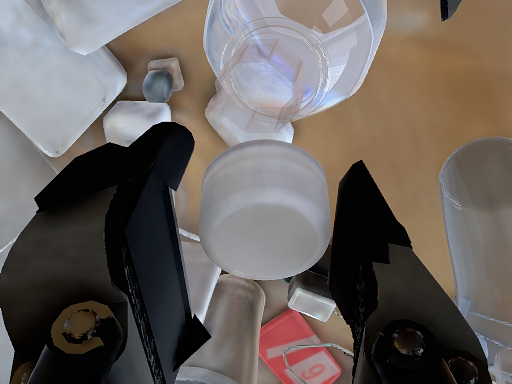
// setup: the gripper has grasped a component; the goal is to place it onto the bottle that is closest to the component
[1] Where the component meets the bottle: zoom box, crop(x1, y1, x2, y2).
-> crop(150, 0, 420, 270)
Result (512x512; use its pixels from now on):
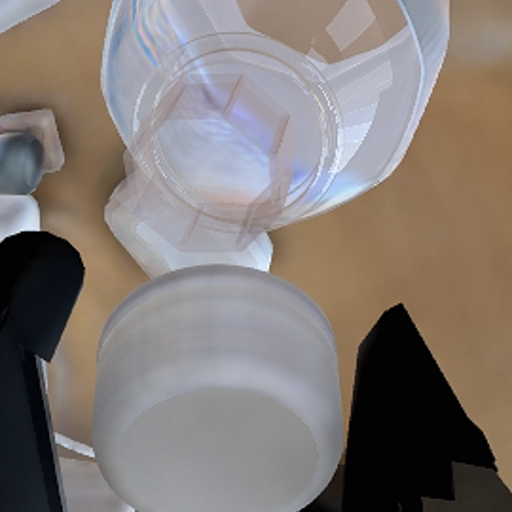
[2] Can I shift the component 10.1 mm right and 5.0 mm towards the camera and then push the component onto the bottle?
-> Not yet. That move goes the wrong way. Swing the component's tail end 13° left and 3° towards the camera, pivoting on its leading end. Shift the component 10.1 mm left and 5.0 mm towards the camera. Then slide it straight on.
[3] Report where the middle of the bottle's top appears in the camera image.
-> [202, 184]
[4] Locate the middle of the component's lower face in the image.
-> [216, 356]
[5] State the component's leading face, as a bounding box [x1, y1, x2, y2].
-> [98, 262, 335, 436]
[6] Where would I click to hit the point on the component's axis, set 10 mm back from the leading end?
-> [217, 413]
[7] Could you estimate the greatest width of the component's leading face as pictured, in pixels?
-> 238
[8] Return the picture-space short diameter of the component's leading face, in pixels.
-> 175
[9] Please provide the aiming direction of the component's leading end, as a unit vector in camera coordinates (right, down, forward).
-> [0.00, -0.68, 0.73]
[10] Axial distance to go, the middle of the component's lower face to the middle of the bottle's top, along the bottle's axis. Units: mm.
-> 30.6 mm
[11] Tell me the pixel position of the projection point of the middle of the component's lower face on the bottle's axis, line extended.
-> [152, 296]
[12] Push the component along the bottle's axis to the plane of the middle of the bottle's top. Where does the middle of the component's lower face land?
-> [255, 237]
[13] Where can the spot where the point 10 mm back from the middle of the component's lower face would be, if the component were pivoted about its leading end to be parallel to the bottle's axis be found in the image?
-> [200, 405]
